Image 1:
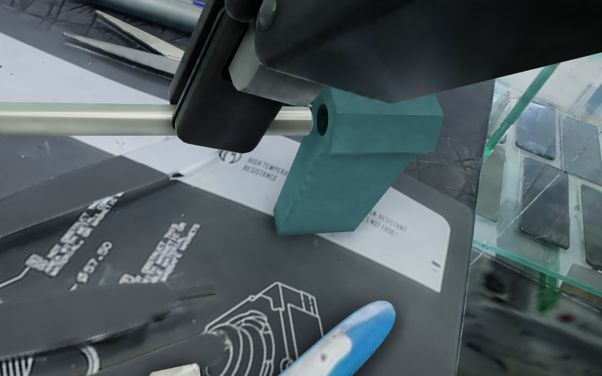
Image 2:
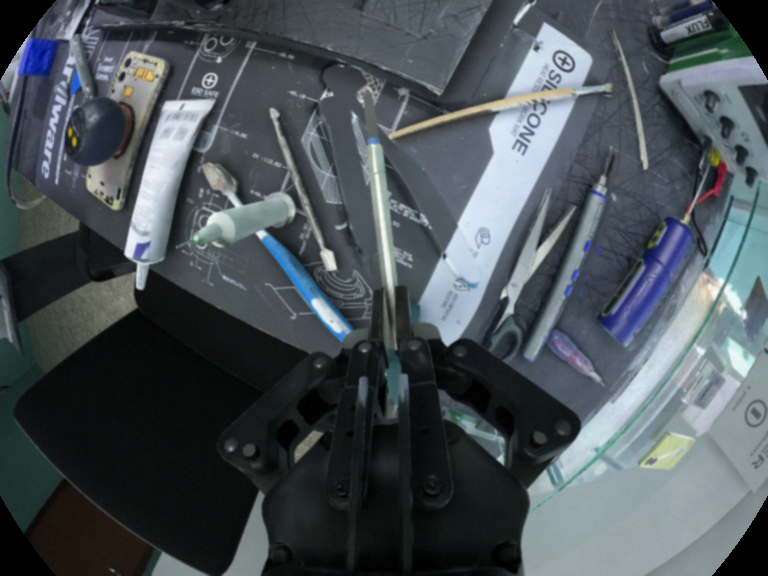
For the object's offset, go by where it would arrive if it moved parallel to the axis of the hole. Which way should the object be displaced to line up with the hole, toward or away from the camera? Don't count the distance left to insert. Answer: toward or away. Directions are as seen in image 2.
away
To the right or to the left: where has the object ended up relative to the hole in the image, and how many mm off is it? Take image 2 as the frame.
To the left, 3.1 mm
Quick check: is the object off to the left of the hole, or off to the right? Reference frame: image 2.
It's off to the left.
